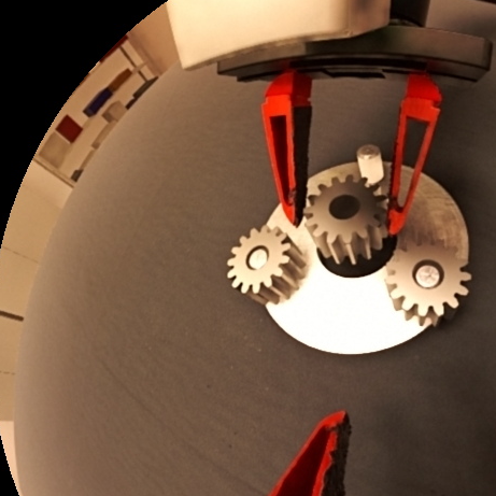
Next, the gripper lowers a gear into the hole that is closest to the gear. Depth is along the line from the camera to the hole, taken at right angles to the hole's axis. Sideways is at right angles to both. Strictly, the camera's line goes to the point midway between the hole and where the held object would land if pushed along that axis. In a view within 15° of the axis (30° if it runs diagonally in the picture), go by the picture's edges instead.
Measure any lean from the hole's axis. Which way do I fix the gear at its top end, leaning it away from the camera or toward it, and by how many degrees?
Away from the camera, 4°
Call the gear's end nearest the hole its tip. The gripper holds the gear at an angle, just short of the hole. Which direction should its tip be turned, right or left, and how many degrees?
Right, 3 degrees
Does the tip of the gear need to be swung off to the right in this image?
Yes.
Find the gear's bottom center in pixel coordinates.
(350, 230)
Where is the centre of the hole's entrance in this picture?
(356, 240)
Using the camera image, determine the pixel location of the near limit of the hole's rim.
(369, 275)
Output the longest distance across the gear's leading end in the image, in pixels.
74 px
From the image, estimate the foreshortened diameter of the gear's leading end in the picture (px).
63 px
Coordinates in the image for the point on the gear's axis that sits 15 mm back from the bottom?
(347, 217)
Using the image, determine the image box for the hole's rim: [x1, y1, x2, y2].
[316, 207, 397, 278]
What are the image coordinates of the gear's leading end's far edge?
(340, 202)
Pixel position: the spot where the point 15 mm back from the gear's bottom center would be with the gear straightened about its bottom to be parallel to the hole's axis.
(345, 216)
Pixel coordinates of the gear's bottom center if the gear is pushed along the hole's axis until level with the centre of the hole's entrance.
(355, 242)
